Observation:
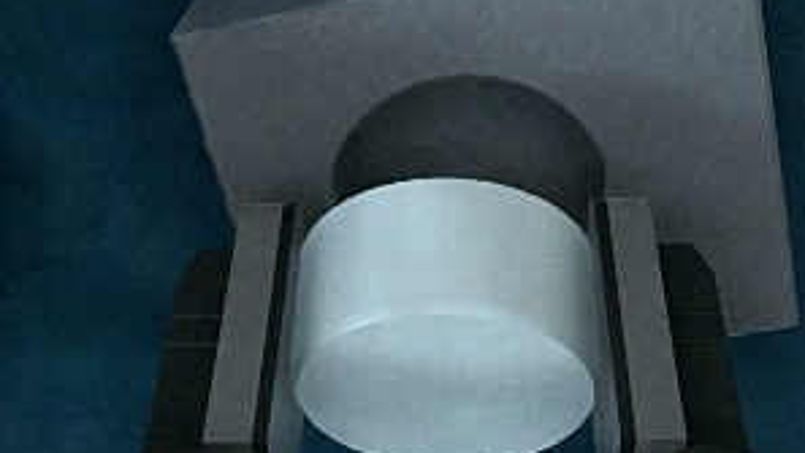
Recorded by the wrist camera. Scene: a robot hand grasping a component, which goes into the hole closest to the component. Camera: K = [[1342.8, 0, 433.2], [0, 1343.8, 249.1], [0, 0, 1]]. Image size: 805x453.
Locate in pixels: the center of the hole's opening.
(468, 210)

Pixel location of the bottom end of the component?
(447, 272)

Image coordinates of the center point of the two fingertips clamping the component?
(445, 285)

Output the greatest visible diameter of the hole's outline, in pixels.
286

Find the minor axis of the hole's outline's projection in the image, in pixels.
257

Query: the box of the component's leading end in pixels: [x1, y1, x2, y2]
[300, 178, 595, 351]

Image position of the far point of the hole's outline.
(463, 333)

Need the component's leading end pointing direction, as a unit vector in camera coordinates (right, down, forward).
[0.02, -0.80, 0.60]

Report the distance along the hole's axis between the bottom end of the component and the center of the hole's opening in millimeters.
19.1 mm

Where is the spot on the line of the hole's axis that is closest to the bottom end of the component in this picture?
(467, 277)

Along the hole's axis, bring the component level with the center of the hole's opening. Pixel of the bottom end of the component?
(450, 205)

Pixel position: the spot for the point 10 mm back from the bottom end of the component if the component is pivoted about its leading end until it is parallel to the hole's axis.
(445, 313)

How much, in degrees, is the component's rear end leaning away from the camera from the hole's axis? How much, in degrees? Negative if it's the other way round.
26

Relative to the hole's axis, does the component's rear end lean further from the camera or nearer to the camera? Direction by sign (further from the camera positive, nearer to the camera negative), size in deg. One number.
26

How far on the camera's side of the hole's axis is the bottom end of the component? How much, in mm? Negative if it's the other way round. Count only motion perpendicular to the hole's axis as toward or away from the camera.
0.6
